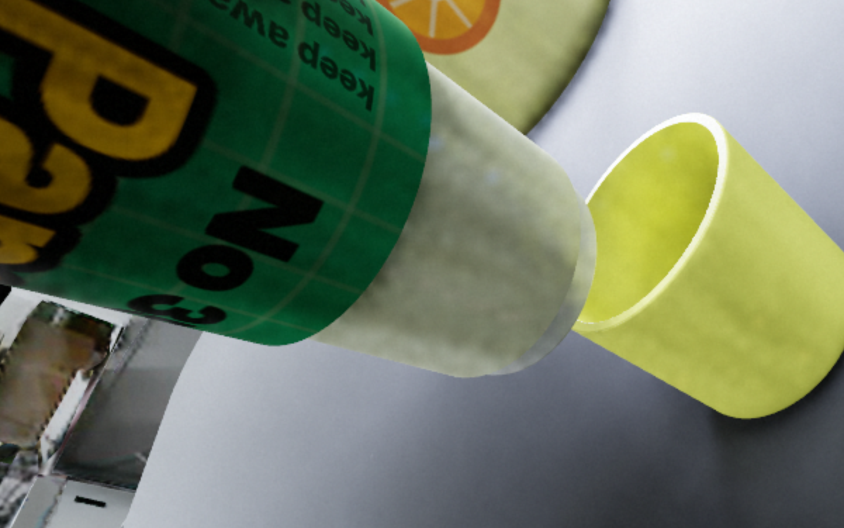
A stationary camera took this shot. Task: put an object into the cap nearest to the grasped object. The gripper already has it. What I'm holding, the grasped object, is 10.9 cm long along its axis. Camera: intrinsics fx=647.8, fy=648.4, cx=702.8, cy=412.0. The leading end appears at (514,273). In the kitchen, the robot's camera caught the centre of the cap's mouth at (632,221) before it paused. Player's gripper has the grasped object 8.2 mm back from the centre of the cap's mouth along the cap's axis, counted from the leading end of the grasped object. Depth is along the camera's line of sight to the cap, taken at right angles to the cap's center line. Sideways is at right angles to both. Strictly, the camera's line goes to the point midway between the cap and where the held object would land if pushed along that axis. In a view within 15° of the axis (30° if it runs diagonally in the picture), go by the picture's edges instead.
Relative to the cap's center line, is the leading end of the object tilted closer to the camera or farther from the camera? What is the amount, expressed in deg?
farther, 21°
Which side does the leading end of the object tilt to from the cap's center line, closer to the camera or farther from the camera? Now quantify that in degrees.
farther, 21°
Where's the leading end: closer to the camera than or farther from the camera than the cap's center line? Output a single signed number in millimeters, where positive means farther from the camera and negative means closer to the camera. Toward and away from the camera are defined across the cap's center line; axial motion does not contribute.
1.7
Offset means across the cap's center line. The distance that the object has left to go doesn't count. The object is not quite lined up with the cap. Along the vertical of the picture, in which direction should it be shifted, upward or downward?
Upward
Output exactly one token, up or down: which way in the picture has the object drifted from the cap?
down
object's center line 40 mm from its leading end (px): (69,60)
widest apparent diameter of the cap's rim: 231 px
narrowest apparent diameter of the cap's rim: 108 px
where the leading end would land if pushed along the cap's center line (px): (569,306)
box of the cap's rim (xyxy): [560, 122, 717, 321]
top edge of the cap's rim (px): (695,122)
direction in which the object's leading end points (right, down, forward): [0.45, 0.15, 0.88]
